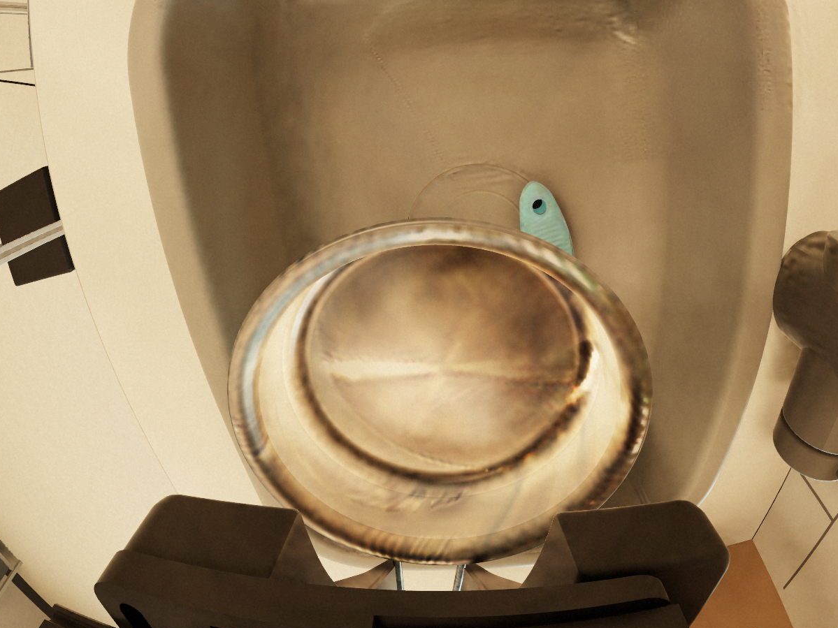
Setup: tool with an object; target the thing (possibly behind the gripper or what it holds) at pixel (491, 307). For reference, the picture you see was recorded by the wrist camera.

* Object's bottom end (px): [440, 371]
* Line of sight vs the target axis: 24°
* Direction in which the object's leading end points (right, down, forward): [0.07, -0.46, 0.89]
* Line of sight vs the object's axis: 32°
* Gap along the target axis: 0.6 mm
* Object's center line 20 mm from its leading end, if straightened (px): [437, 415]
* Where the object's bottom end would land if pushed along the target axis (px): [440, 370]
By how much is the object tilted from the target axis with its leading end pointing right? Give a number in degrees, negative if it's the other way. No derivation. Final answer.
1
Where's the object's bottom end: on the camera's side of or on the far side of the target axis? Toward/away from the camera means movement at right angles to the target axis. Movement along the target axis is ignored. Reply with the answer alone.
Far side
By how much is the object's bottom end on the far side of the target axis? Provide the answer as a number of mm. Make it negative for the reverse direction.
18.8
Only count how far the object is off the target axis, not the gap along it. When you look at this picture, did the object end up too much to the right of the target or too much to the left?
left
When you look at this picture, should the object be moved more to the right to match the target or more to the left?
right
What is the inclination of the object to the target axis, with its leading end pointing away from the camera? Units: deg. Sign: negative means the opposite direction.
1
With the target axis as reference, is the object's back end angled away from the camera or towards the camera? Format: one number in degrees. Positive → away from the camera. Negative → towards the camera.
-1
